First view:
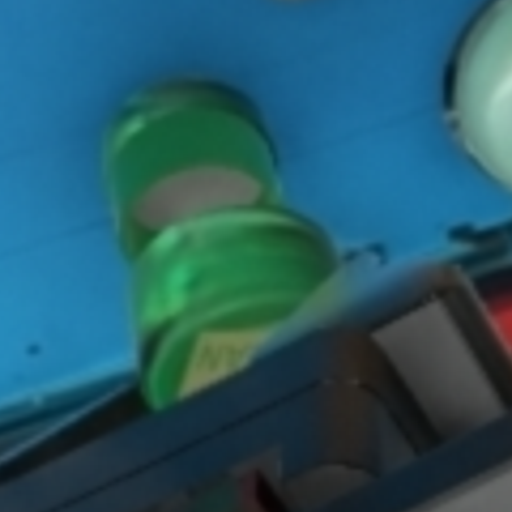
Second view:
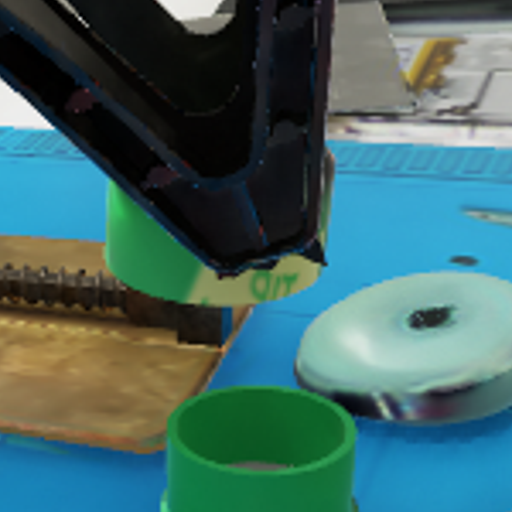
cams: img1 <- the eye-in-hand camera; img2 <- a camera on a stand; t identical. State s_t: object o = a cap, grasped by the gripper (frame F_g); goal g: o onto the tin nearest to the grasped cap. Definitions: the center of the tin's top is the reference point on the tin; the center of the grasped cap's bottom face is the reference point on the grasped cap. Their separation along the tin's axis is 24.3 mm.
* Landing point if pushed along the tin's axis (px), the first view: (211, 181)
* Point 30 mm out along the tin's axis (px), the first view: (230, 362)
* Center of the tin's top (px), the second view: (259, 427)
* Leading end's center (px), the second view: (212, 258)
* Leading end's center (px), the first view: (235, 286)

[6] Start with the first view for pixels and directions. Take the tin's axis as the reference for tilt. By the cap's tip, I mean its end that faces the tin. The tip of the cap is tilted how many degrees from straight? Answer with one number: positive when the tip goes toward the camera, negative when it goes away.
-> +4°

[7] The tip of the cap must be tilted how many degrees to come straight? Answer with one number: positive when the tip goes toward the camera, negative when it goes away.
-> -4°
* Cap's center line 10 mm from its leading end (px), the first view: (247, 338)

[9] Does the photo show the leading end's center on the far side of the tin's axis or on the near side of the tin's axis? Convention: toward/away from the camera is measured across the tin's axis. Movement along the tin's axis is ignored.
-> Near side

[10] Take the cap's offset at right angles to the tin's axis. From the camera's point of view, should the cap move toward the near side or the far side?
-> Toward the far side.
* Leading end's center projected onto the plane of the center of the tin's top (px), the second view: (212, 406)
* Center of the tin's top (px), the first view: (202, 229)
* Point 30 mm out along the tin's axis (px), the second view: (263, 236)
